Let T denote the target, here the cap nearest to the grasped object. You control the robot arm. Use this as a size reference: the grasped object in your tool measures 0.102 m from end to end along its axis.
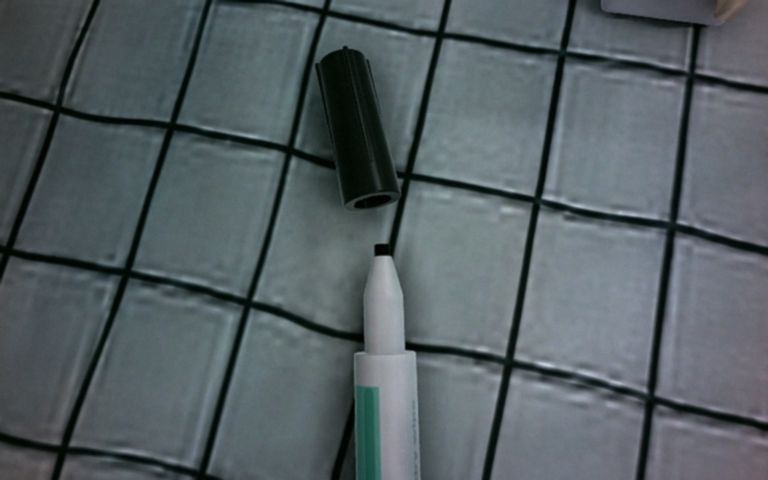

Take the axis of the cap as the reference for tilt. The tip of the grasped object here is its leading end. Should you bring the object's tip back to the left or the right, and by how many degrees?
The left, 10.7°

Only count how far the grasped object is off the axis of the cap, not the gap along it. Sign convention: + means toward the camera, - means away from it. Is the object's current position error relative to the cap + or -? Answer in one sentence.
The error is +.

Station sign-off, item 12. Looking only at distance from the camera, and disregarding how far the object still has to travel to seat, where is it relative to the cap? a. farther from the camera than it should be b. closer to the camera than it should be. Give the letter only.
b

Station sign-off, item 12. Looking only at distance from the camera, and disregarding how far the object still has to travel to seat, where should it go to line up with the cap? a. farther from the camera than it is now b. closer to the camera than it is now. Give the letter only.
a

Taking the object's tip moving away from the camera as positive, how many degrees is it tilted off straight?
-1.7°
